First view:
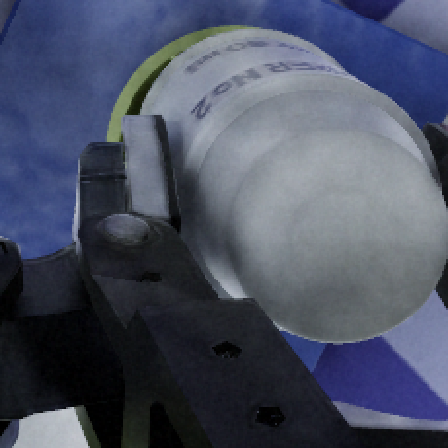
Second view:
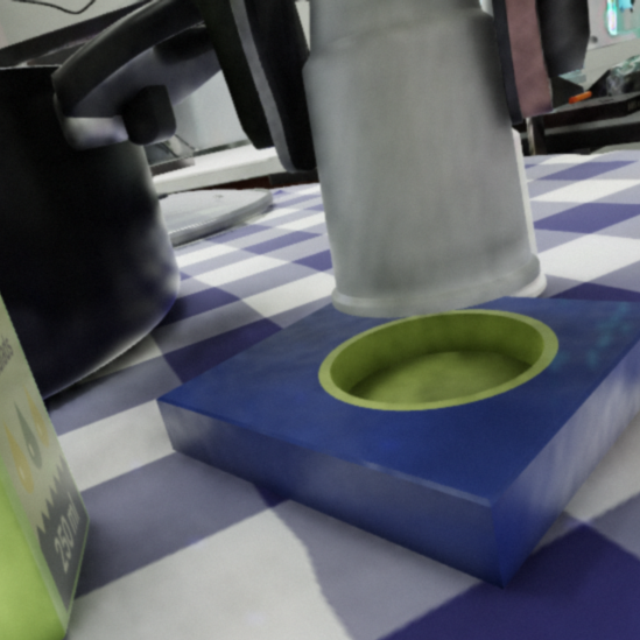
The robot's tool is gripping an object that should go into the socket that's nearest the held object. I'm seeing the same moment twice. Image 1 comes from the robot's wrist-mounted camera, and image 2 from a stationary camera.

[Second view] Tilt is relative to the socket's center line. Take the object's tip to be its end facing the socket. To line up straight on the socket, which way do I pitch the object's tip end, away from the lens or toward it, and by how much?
Away from the lens, 3.4°
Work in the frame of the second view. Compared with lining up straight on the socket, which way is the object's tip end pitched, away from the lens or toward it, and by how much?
Toward the lens, 3.4°
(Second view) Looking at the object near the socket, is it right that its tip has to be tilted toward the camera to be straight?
No
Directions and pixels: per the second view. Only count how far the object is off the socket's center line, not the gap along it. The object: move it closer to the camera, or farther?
Closer
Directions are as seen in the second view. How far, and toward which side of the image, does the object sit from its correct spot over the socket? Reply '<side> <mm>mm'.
right 2.5mm
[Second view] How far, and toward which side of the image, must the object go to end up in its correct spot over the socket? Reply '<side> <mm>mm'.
left 2.5mm
